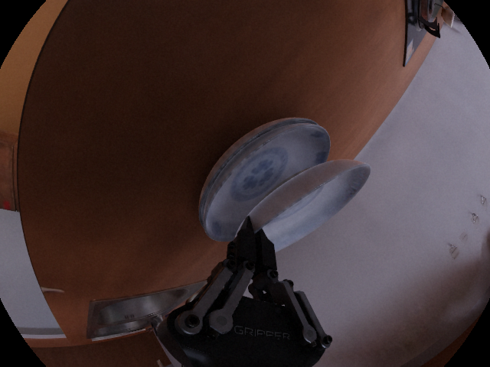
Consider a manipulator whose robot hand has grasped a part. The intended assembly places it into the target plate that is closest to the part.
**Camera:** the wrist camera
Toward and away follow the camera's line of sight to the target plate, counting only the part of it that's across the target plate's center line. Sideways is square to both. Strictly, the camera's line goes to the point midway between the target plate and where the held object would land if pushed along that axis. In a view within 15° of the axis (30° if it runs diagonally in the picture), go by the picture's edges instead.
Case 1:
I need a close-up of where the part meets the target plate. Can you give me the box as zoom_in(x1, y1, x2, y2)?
zoom_in(140, 50, 360, 270)
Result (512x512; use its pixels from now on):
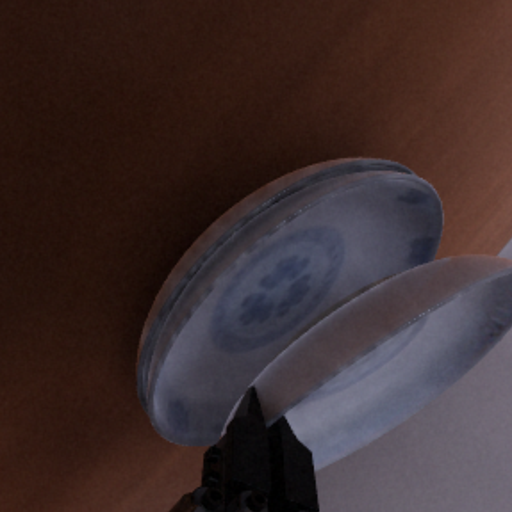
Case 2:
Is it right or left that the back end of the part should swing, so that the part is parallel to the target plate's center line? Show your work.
Leading end at x=352, y=345
30 mm back along its center line: x=381, y=388
If it were straight, that would be at x=387, y=384
The difference has a component of 7.4 px left
At about 1.85 px/mm, that's 7.4 / 1.85 = 4.0 mm
Its back end leans asin(4.0 / 30) = 8° that way, so its leading end points right
Answer: right
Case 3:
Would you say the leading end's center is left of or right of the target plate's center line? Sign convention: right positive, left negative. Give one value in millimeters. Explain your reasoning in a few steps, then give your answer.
Leading end at x=352, y=345, target plate at x=317, y=334
Gap along the axis ≈ 14.7 mm
Pushed straight in, it lands at x=336, y=327
Its miss has a component of 18.5 px right
Scale that way ≈ 1.77 px/mm
Offset = 18.5 / 1.77 = 10.5 mm
Answer: 10.5
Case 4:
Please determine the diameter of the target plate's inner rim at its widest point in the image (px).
359 px
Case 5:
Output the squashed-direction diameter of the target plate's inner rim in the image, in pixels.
152 px
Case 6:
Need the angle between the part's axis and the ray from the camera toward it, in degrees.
71°
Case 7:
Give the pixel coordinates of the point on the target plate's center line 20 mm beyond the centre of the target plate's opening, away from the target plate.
x=340, y=360
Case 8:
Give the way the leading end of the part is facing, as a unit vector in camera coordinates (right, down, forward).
[-0.43, -0.75, 0.51]
